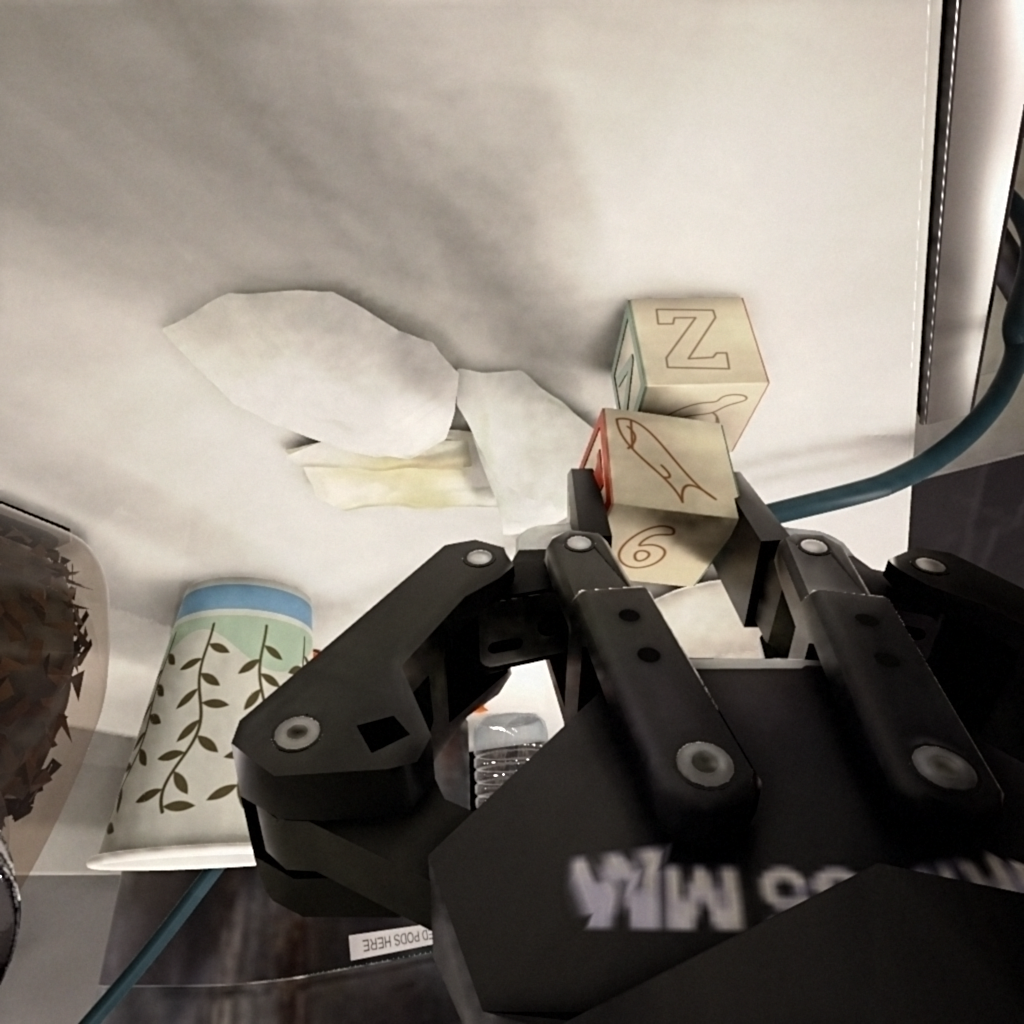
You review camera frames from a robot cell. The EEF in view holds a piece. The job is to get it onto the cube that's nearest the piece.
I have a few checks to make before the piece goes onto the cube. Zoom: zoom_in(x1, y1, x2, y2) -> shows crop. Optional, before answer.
zoom_in(420, 250, 850, 680)
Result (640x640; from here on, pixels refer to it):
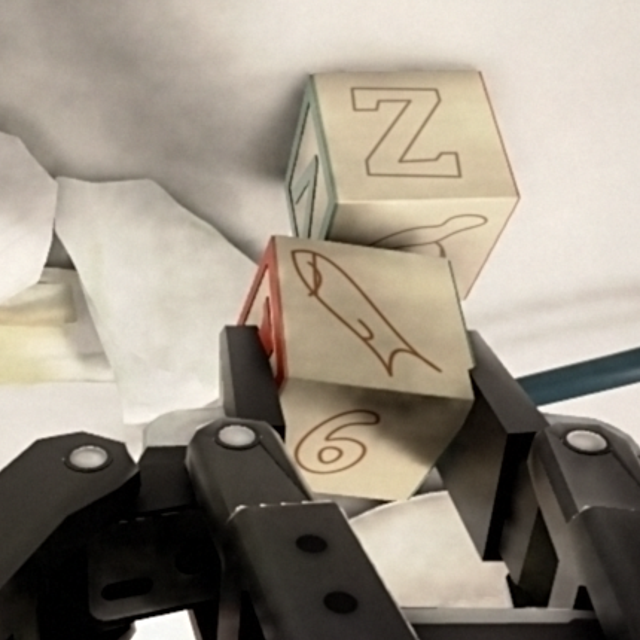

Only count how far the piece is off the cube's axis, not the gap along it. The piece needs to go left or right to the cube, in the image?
Right

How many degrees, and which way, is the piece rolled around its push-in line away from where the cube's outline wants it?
8° clockwise.

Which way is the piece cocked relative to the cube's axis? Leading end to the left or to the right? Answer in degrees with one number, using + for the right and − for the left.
1

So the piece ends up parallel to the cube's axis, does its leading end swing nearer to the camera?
Yes

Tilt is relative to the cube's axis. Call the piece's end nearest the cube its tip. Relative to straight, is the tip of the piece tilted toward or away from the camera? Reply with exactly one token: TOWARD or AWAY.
AWAY

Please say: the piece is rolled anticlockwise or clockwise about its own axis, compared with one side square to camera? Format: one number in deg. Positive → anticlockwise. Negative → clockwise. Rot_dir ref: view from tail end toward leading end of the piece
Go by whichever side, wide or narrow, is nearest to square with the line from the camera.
-24

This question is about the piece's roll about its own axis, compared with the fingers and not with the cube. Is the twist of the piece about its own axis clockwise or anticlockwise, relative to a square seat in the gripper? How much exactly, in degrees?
Clockwise, 10°
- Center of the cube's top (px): [405, 257]
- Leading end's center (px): [332, 305]
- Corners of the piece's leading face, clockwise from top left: [271, 232], [450, 257], [384, 367], [227, 347]
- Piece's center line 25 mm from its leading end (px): [348, 421]
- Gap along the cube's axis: 5.9 mm
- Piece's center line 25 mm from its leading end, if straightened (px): [355, 432]
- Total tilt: 9°
